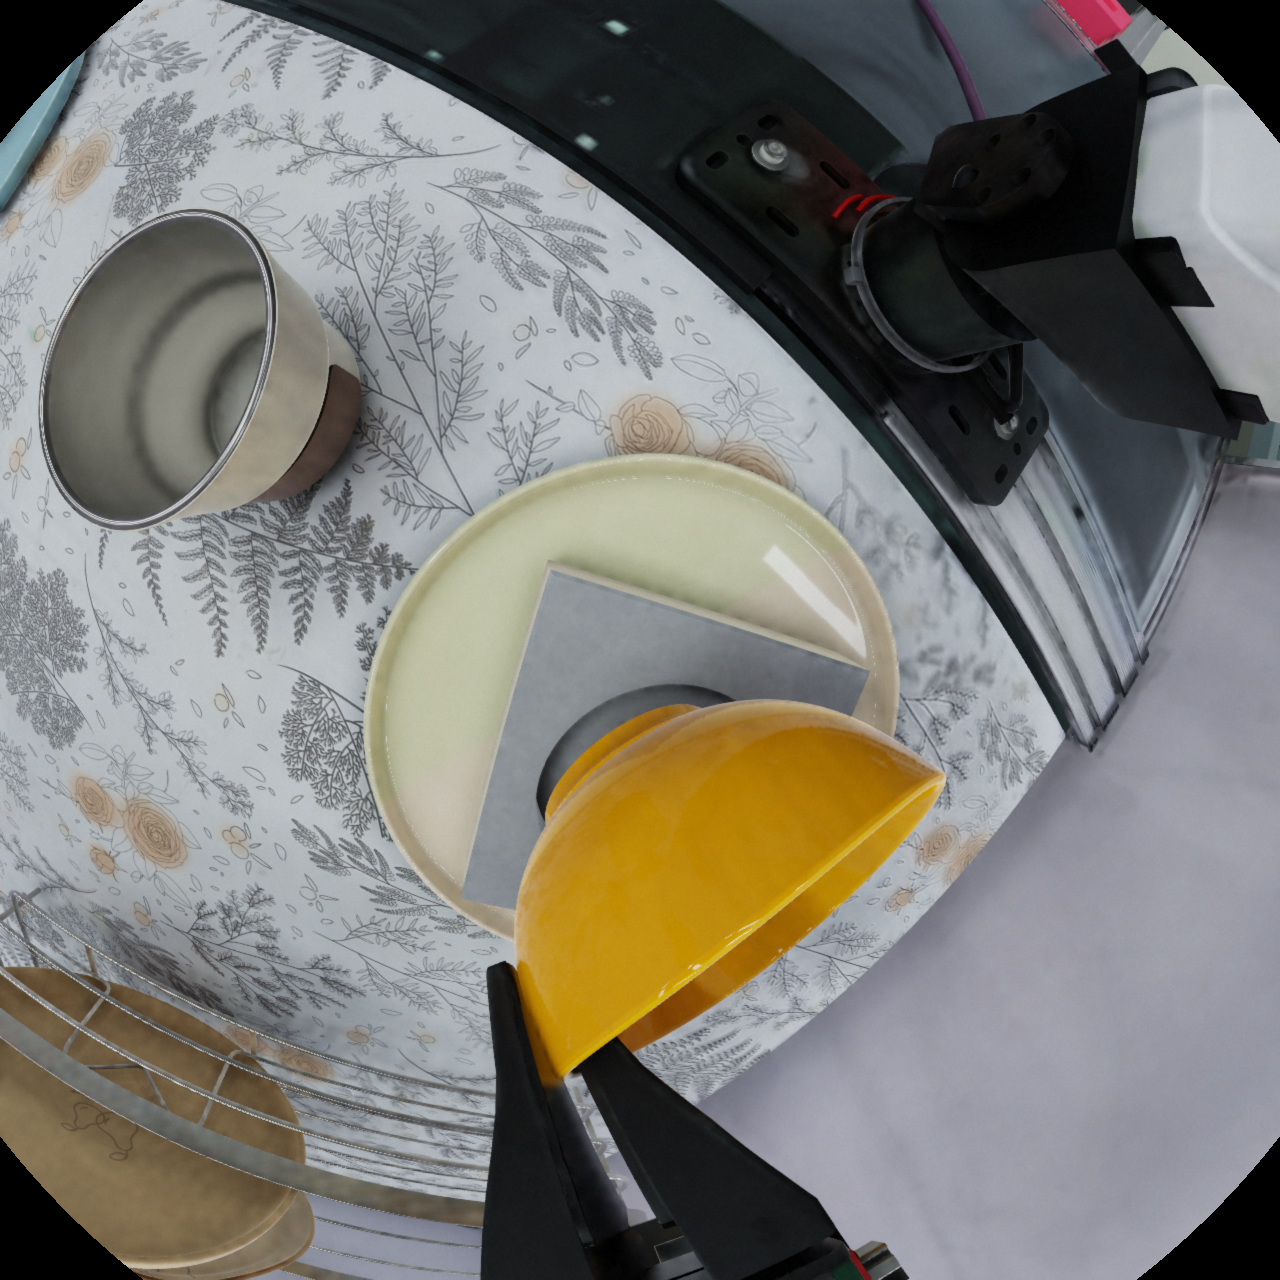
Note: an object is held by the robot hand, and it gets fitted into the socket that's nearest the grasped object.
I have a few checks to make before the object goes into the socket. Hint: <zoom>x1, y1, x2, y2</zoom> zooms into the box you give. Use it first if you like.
<zoom>220, 380, 850, 1010</zoom>
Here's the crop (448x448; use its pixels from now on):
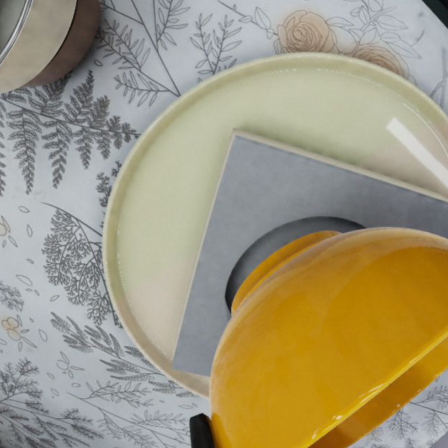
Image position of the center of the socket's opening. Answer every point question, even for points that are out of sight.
[314, 300]
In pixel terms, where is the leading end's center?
[293, 283]
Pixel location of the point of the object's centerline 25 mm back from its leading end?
[332, 332]
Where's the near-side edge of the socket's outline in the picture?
[284, 223]
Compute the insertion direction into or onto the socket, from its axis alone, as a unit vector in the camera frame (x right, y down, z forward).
[-0.19, -0.25, 0.95]
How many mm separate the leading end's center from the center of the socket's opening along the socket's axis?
26.9 mm
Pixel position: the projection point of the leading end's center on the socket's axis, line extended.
[329, 333]
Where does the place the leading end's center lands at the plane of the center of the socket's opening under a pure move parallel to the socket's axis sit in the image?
[282, 254]
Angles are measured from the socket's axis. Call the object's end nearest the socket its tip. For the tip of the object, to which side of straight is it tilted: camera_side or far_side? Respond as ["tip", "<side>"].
["tip", "camera_side"]
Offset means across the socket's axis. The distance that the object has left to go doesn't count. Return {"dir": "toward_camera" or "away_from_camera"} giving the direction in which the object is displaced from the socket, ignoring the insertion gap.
{"dir": "toward_camera"}
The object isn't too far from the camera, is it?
No, it isn't.
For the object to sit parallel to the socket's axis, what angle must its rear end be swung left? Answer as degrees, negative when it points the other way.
14
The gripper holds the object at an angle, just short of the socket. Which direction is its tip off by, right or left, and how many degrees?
Left, 14 degrees
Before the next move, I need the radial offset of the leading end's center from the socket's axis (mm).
29.8 mm
